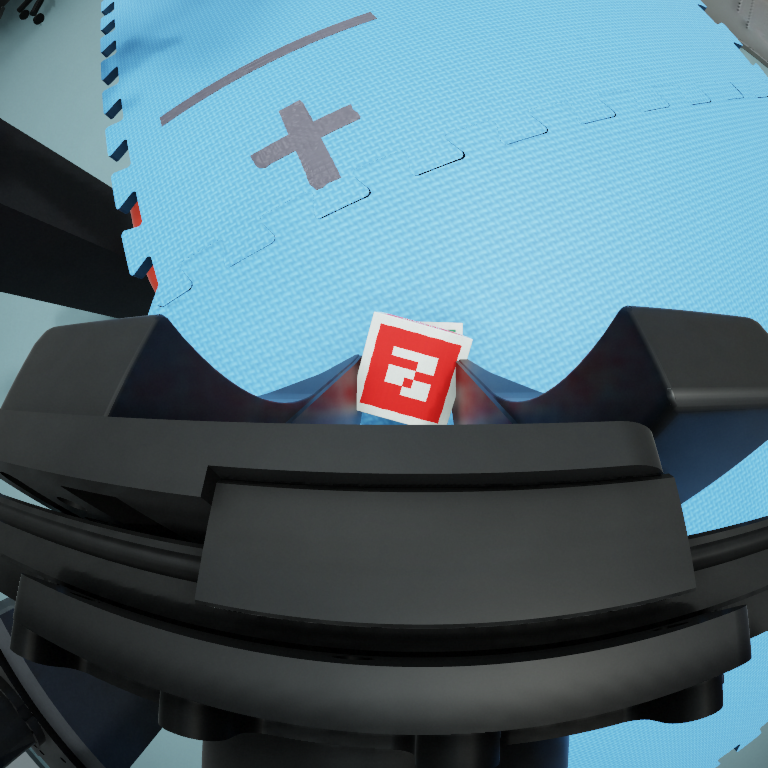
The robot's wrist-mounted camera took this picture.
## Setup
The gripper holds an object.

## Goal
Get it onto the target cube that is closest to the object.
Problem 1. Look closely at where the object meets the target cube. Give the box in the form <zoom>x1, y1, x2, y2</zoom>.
<zoom>300, 290, 500, 490</zoom>
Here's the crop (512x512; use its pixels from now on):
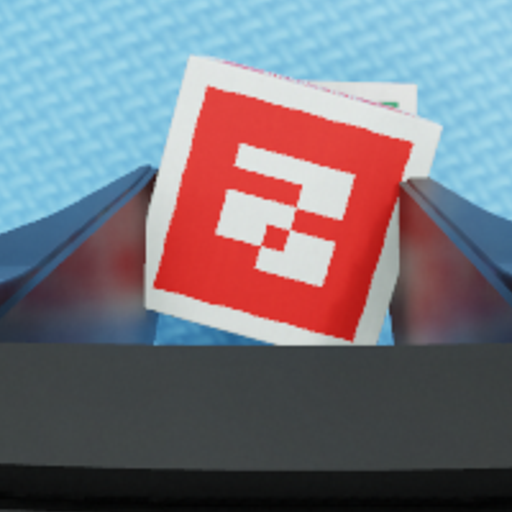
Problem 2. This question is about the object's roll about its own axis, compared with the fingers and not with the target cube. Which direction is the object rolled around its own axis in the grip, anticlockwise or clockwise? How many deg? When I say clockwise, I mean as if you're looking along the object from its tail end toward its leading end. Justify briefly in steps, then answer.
Across its leading end, its midline runs from [180, 156] to [380, 211]
Square in the fingers, that would run from [176, 184] to [385, 183]
So it's rolled about 16° clockwise
Answer: clockwise, 16°
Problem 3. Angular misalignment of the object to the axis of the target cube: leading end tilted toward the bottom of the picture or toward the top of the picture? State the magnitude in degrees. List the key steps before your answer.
Leading end at [281, 183]
30 mm back along its center line: [281, 212]
If it were straight, that would be at [275, 168]
The difference has a component of 44.0 px toward the bottom of the picture
At about 7.84 px/mm, that's 44.0 / 7.84 = 5.6 mm
Its tail end leans asin(5.6 / 30) = 11° that way, so its leading end points toward the top of the picture
Answer: up, 11°
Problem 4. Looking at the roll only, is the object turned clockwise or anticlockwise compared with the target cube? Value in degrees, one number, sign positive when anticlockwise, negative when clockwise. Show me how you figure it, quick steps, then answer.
Across its leading end, its midline runs from [180, 156] to [380, 211]
Matched to the target cube, that would run from [176, 181] to [384, 186]
So it's rolled about 14° clockwise
Answer: -14
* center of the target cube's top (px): [314, 181]
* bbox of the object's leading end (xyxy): [154, 55, 409, 308]
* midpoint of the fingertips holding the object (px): [266, 186]
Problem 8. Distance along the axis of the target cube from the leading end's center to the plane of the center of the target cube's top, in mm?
Can't tell exactly when looking along the axis: probably 0 to 10 mm. A side view would help.
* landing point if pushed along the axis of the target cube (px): [281, 185]
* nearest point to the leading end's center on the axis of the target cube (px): [314, 179]
